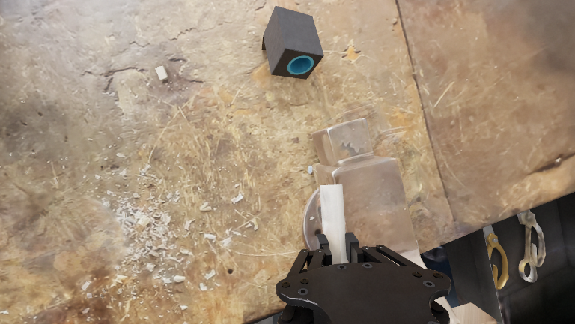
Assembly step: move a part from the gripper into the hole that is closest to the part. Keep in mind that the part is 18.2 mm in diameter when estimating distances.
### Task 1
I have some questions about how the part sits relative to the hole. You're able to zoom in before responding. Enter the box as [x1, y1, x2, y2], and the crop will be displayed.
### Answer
[170, 0, 470, 300]
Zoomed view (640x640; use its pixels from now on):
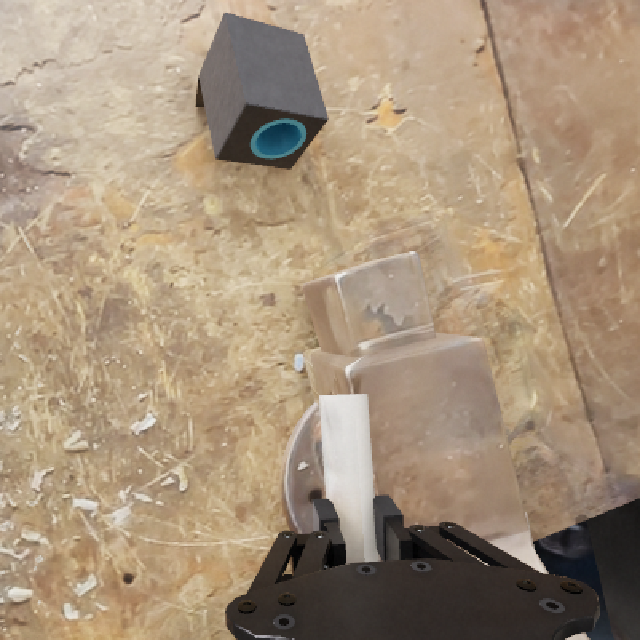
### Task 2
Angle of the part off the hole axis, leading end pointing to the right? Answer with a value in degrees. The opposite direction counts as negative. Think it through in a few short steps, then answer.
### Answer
Leading end at (343,393)
50 mm back along its center line: (351,526)
If it were straight, that would be at (377,529)
The difference has a component of 24.7 px to the left
At about 2.75 px/mm, that's 24.7 / 2.75 = 9.0 mm
Its back end leans asin(9.0 / 50) = 10° that way, so its leading end points to the right
Answer: 10
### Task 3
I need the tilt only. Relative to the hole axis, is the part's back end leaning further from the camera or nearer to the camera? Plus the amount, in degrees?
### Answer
further, 12°
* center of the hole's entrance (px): (278,139)
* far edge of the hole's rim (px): (282,154)
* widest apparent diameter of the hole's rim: 47 px
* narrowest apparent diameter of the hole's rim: 30 px
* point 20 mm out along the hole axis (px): (287,177)
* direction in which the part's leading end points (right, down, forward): [-0.05, -1.00, 0.06]
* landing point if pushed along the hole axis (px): (278,139)
